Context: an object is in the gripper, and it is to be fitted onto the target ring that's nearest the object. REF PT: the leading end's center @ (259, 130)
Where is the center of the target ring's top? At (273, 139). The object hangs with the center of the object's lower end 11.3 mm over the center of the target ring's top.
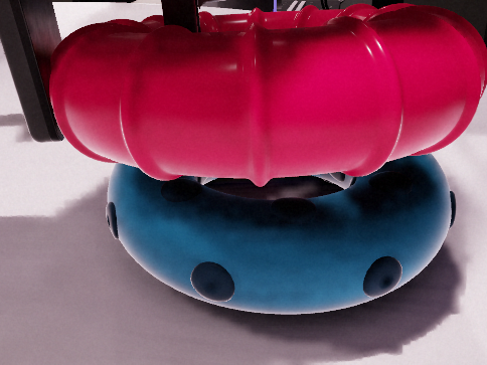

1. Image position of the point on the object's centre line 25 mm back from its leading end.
(256, 23)
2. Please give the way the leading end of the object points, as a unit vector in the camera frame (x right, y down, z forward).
[0.06, 0.97, 0.24]
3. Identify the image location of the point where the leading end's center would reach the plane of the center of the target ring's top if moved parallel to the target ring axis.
(259, 172)
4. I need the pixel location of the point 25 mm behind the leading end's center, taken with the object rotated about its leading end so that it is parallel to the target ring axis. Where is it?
(260, 25)
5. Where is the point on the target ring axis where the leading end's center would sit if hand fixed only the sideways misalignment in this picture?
(274, 101)
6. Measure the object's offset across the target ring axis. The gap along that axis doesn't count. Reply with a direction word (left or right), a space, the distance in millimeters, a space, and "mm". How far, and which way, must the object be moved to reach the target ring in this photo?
right 3.7 mm
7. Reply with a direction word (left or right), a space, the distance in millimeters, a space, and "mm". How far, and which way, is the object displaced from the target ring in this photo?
left 3.7 mm
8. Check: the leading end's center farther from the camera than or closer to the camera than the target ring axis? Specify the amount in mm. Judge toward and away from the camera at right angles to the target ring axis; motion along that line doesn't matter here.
Closer, 20.1 mm
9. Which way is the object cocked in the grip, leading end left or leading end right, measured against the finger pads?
Left
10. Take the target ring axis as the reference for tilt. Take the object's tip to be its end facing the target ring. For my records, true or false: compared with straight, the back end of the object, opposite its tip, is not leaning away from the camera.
False
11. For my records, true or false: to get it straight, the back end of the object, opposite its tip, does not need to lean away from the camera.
True
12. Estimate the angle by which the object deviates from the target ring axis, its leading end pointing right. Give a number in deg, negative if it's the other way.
2
